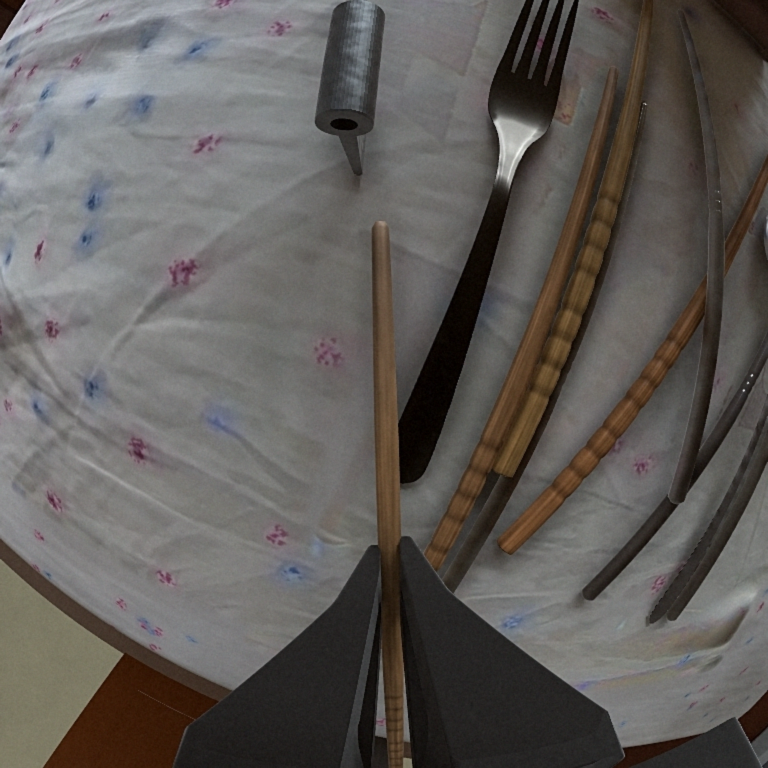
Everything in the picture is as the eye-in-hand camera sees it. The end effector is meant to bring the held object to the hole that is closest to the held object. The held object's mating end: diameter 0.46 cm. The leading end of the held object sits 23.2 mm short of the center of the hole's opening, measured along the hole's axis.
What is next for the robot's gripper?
Tilt the held object's tail end 6° left, pivoting on its leading end. Shift the held object 10.1 mm left and 1.8 mm toward the camera. Then slide it straight in.

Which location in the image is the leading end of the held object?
(380, 222)

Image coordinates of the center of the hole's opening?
(344, 124)

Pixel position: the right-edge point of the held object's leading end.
(388, 222)

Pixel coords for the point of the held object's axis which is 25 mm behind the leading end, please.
(383, 332)

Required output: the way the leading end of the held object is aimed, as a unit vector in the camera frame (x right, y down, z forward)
[-0.03, -0.98, -0.20]

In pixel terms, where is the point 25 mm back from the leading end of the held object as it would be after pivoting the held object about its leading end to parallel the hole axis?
(371, 332)

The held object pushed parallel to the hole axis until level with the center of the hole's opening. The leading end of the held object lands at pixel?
(387, 131)

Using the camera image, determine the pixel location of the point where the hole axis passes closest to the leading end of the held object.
(334, 217)
